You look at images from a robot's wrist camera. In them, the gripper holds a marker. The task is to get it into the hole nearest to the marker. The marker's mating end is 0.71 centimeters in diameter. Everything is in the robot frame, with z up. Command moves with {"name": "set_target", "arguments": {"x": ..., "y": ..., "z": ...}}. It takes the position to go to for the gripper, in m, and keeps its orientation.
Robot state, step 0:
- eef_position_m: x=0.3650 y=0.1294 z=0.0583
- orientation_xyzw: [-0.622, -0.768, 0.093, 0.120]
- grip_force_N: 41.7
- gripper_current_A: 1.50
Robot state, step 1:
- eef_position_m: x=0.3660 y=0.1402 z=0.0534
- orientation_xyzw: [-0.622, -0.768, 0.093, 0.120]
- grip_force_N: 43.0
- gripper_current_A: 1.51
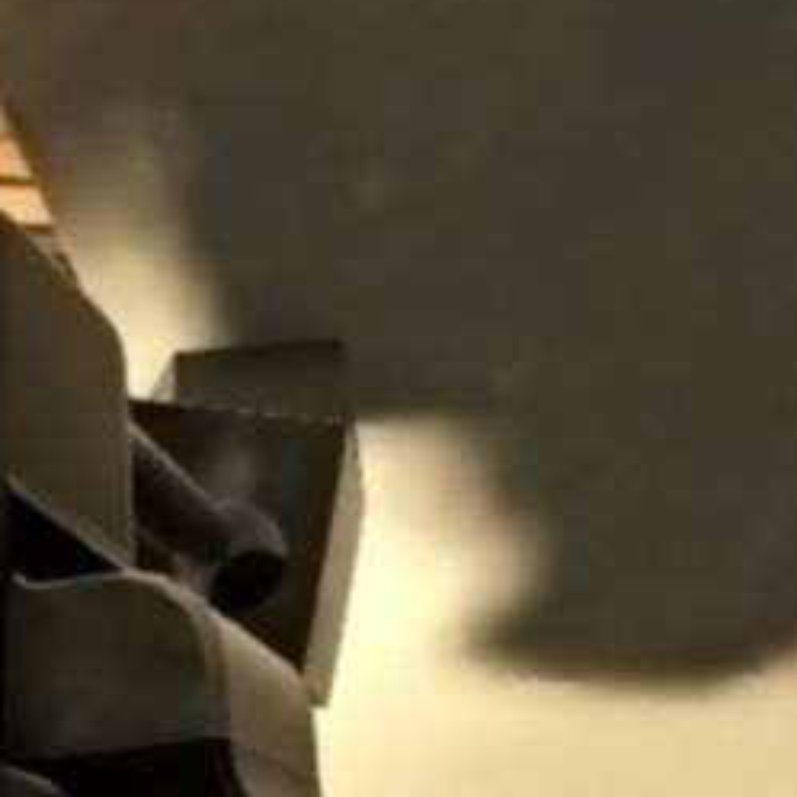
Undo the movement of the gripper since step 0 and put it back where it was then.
{"name": "set_target", "arguments": {"x": 0.3650, "y": 0.1294, "z": 0.0583}}
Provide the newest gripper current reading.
1.51 A
